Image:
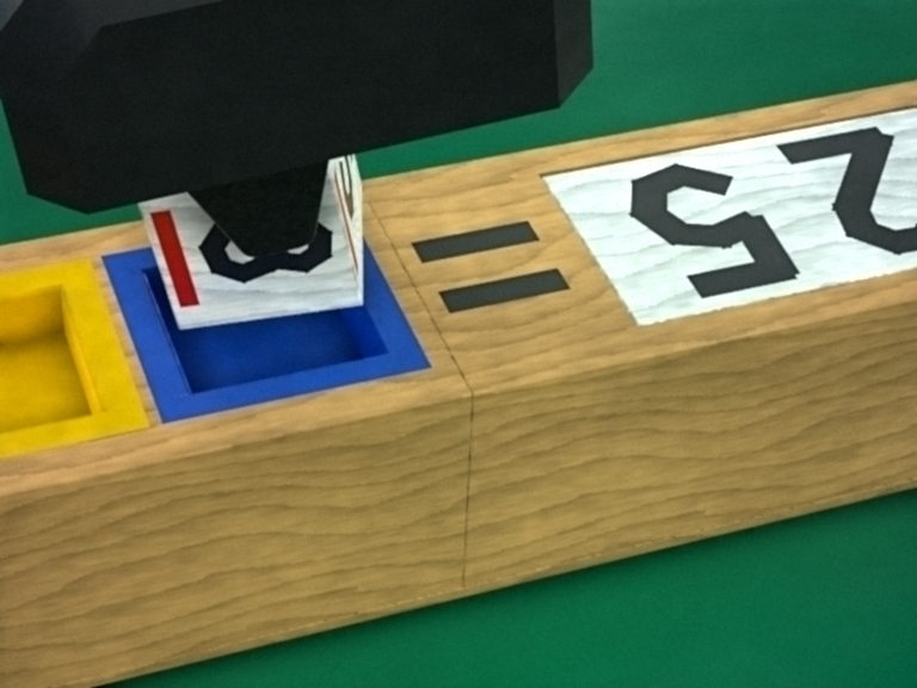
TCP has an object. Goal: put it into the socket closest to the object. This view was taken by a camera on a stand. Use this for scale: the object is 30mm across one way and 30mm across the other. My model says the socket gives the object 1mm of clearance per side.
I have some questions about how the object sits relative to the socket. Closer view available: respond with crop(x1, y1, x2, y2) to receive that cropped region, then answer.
crop(70, 60, 460, 450)
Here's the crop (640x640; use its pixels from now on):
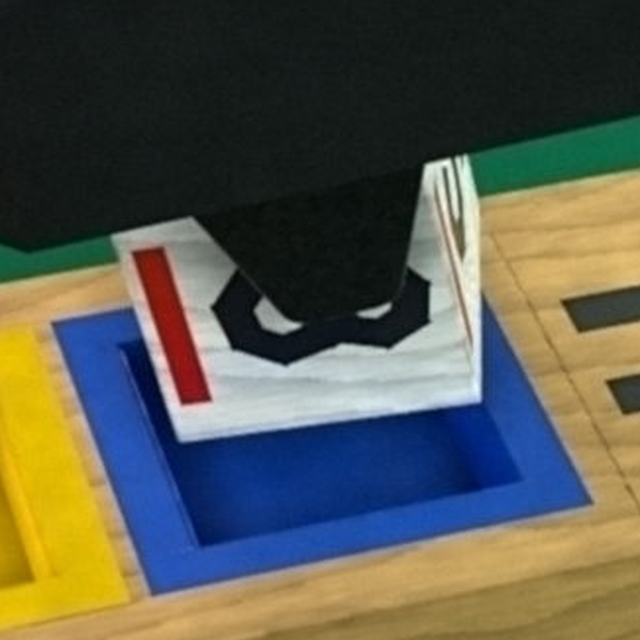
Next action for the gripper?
Tilt the object's tail end 10.5° right and 2.9° farther from the camera, pivoting on its bottom. Roll it 17.9° counterclockwise, as seen from its tail end. Move the object 2.1 mm left and 6.8 mm closer to the camera. Then guide it straight in.
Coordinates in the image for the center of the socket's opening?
(315, 410)
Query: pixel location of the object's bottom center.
(333, 323)
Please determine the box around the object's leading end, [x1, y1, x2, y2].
[178, 208, 481, 445]
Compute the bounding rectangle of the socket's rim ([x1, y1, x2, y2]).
[118, 288, 519, 545]
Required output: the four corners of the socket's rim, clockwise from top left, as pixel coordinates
(118, 345), (421, 288), (519, 479), (197, 545)
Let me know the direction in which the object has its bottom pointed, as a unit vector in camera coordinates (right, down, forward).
[0.14, 0.71, 0.69]
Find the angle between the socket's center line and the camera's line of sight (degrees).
50.6
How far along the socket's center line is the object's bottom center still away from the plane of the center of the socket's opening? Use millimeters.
5.7 mm
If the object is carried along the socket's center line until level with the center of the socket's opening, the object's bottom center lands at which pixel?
(334, 367)
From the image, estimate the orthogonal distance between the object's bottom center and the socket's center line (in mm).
7.2
